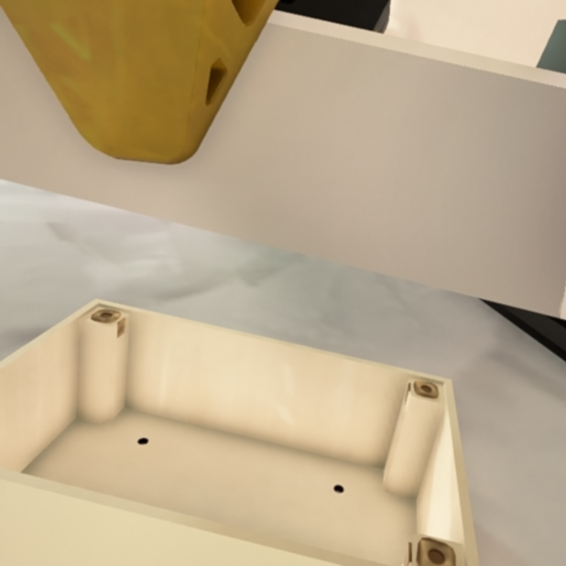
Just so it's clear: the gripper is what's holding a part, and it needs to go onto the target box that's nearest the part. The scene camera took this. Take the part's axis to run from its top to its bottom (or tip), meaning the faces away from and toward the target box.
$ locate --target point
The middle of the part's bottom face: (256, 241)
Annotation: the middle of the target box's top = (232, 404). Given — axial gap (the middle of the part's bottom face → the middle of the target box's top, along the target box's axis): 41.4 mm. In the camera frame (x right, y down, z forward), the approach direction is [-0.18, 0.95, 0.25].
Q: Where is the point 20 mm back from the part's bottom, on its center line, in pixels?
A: (279, 152)
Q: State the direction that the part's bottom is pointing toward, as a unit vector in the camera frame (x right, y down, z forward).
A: [-0.24, 0.97, -0.09]
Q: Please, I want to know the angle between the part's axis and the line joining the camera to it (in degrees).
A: 90
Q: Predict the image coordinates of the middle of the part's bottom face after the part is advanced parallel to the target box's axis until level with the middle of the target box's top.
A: (231, 407)
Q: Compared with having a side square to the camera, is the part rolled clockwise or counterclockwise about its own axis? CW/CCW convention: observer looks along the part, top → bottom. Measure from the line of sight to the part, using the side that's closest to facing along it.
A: Clockwise
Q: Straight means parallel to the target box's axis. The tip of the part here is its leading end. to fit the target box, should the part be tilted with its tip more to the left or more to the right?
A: right
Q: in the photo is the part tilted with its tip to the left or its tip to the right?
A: left
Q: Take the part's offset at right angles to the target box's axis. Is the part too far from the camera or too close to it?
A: Too close to the camera, by 0.9 mm.
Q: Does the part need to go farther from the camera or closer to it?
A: Farther from the camera, by 0.9 mm.
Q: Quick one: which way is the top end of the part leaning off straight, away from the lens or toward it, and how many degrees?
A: Away from the lens, 19°
